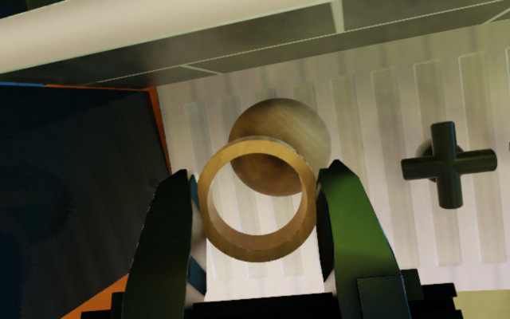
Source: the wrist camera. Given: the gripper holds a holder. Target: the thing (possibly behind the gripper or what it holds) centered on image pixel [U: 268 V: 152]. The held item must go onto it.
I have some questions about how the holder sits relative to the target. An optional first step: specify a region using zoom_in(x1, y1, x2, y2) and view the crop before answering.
zoom_in(180, 120, 350, 290)
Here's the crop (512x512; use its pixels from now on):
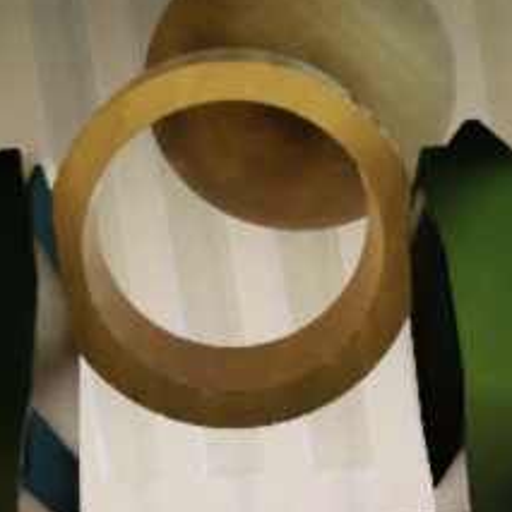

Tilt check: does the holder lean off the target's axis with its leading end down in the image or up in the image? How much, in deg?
0°

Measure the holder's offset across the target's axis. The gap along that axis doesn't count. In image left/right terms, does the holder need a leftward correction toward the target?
No

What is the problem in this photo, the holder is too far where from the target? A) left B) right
A

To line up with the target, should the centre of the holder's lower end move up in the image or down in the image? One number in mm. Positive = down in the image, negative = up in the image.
-13.8

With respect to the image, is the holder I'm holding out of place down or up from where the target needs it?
down

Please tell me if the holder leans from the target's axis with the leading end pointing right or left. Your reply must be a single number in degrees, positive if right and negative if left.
-13

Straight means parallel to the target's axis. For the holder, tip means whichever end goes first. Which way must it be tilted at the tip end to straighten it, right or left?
right

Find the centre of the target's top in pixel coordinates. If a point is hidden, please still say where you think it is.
(267, 99)

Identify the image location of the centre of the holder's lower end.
(232, 217)

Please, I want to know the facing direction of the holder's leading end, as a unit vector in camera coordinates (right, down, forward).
[0.00, -0.14, 0.99]

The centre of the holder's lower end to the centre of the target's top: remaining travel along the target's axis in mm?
Unclear from nearly end-on: about 0 to 14 mm. A look from the side would help.

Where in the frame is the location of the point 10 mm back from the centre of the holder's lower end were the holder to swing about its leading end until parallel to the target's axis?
(212, 236)

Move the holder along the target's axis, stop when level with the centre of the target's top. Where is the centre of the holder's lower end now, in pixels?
(240, 209)

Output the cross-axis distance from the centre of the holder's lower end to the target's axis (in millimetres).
14.2
